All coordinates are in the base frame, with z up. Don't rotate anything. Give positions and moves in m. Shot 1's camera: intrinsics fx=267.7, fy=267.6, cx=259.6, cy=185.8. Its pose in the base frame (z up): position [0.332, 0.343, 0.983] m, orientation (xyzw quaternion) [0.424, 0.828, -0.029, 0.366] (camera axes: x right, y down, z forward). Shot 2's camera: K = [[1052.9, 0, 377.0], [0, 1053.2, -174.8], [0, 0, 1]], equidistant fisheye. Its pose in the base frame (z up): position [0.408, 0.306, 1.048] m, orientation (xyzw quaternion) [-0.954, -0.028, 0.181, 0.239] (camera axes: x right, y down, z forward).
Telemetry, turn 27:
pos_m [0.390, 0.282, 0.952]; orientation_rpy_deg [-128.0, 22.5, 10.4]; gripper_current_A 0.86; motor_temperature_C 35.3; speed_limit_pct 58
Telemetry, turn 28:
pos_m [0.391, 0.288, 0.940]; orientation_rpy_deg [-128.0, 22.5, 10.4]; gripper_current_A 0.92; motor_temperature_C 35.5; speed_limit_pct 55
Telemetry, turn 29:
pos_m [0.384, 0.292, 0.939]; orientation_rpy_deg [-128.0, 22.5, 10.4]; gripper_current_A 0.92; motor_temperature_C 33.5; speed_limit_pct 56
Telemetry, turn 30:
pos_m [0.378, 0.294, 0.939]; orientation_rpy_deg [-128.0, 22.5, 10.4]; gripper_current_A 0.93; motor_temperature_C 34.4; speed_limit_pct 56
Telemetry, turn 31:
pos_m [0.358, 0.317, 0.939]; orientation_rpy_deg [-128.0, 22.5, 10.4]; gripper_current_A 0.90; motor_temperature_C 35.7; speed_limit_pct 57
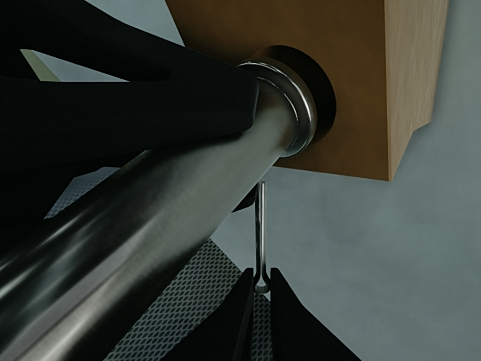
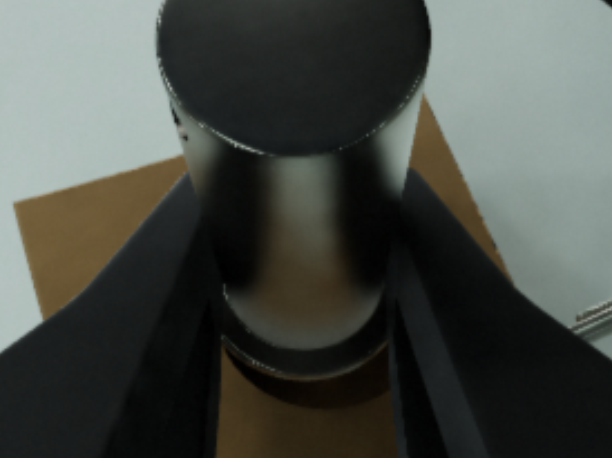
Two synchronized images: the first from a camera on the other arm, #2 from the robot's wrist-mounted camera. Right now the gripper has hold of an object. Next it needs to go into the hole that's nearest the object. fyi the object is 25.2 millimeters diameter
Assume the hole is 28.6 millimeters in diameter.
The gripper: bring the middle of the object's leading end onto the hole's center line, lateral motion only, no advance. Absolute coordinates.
[0.360, 0.317, 0.938]

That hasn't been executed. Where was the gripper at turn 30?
[0.378, 0.294, 0.939]
